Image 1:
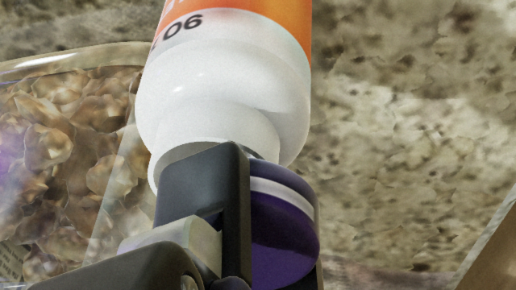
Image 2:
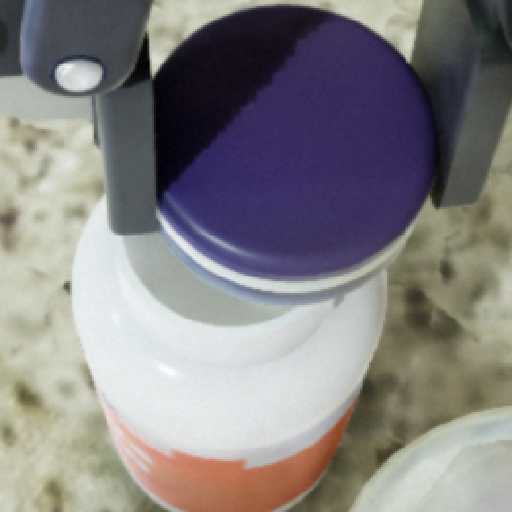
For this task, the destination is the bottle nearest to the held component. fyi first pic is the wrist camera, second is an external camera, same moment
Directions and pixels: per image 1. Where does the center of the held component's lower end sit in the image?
(243, 206)

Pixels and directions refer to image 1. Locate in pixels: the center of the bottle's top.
(212, 182)

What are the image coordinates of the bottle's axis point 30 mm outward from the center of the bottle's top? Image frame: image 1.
(196, 282)

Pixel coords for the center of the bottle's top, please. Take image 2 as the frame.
(230, 221)

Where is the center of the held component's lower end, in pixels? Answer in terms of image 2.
(282, 171)

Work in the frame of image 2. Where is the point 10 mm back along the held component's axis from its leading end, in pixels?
(287, 141)

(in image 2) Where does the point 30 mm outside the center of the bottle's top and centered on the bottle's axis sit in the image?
(232, 123)

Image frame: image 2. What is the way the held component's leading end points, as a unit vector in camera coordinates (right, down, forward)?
[-0.02, 0.51, 0.86]

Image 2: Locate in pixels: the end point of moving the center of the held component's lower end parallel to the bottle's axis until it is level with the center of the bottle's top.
(281, 181)

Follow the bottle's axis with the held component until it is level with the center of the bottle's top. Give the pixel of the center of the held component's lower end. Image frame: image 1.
(244, 196)

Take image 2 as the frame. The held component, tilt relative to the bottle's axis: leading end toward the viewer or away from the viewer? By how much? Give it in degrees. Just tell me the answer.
away, 1°

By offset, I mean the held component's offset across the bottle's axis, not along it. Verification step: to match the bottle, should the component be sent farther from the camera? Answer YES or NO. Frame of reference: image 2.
NO

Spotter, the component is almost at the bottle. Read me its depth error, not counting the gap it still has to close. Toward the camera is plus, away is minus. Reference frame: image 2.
-6.7 mm

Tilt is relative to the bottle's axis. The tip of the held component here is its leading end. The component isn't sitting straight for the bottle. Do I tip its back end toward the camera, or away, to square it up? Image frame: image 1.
Toward
